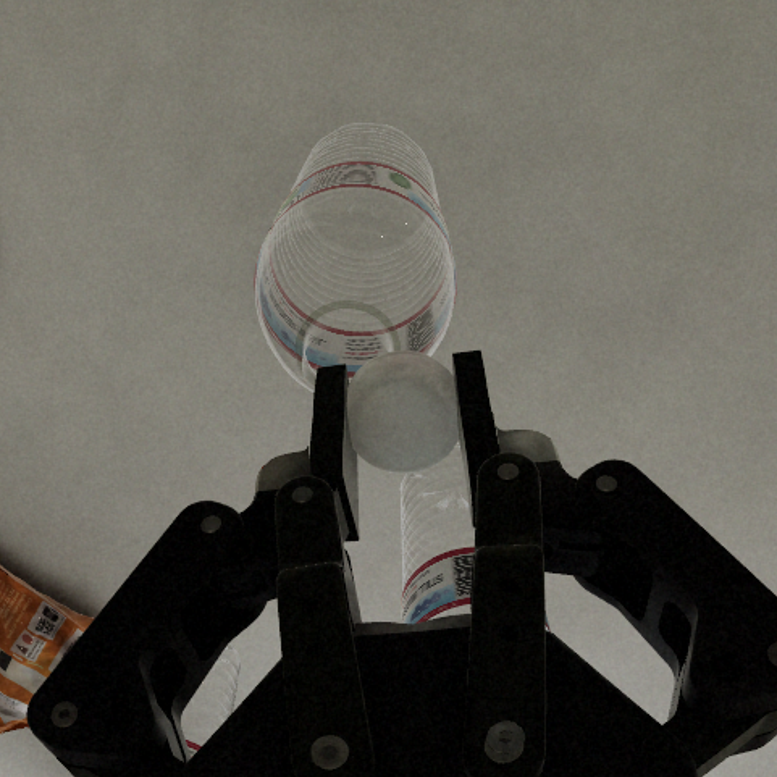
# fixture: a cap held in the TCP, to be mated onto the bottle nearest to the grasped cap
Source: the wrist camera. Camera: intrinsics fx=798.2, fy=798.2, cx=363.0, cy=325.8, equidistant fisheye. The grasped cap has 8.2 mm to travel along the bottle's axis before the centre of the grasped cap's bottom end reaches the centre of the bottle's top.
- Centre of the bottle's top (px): (346, 367)
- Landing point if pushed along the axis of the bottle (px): (402, 389)
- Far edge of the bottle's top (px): (347, 407)
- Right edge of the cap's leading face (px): (461, 405)
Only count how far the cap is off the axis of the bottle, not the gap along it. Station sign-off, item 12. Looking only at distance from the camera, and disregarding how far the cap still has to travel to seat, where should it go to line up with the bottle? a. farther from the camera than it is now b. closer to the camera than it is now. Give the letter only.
b
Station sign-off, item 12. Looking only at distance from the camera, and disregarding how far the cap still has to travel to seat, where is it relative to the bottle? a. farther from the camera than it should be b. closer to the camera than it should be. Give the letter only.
a
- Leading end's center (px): (403, 404)
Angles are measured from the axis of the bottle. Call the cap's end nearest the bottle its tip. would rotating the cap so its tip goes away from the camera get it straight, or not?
no
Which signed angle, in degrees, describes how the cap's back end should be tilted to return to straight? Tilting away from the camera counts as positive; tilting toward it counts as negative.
+6°
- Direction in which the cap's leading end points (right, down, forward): [0.03, -0.29, 0.96]
